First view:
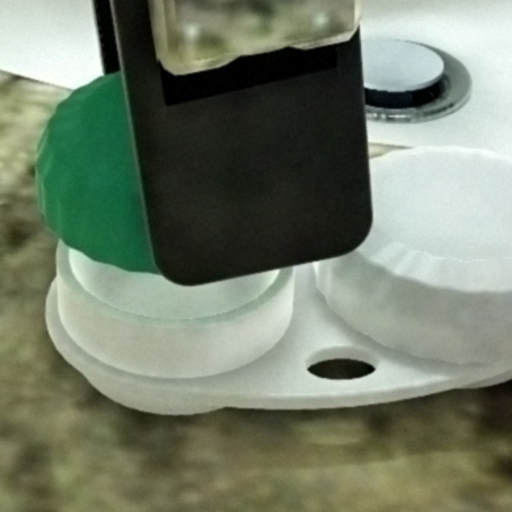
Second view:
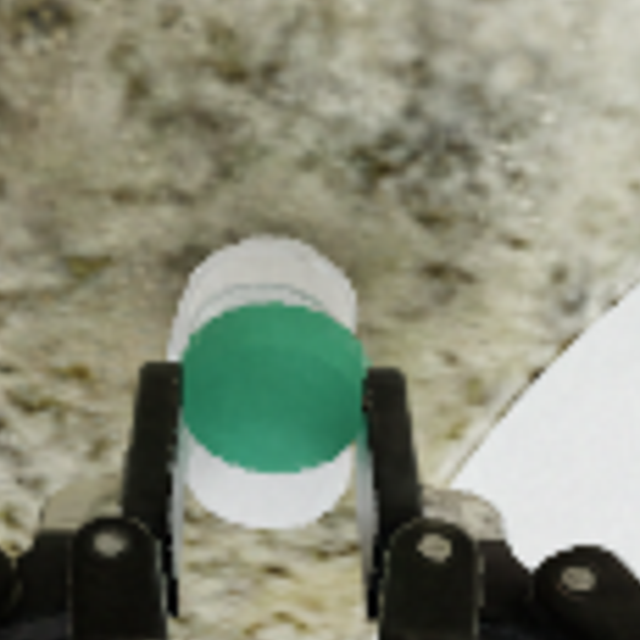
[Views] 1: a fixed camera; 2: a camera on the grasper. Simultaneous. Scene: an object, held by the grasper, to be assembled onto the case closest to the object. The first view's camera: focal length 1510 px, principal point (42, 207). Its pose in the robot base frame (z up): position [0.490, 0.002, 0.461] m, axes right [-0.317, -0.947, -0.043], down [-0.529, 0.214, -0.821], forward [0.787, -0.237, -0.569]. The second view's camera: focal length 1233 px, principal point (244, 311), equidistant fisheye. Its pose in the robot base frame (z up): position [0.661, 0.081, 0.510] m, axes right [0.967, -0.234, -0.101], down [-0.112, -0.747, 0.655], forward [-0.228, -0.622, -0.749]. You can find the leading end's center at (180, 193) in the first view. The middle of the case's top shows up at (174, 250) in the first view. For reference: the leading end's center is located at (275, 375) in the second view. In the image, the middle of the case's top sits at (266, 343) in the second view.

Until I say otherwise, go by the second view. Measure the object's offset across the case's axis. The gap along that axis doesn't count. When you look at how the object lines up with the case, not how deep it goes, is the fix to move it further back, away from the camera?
No
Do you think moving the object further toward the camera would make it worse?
No
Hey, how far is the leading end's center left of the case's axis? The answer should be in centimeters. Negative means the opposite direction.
-0.21
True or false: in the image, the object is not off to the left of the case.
True
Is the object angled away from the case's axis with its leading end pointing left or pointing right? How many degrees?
Left, 1°
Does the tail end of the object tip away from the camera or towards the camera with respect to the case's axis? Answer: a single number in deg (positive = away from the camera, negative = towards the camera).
-1
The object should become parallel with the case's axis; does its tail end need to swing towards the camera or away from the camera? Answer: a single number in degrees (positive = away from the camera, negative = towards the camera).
1
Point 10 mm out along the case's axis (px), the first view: (175, 177)
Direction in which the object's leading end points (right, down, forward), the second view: [0.08, -0.64, 0.76]
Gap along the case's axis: 0.64 cm
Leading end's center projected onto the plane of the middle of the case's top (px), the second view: (278, 348)
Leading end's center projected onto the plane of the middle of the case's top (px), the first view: (180, 239)
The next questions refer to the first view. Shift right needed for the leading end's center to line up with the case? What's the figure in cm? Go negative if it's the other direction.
-0.06
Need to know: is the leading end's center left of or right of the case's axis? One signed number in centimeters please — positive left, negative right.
-0.06
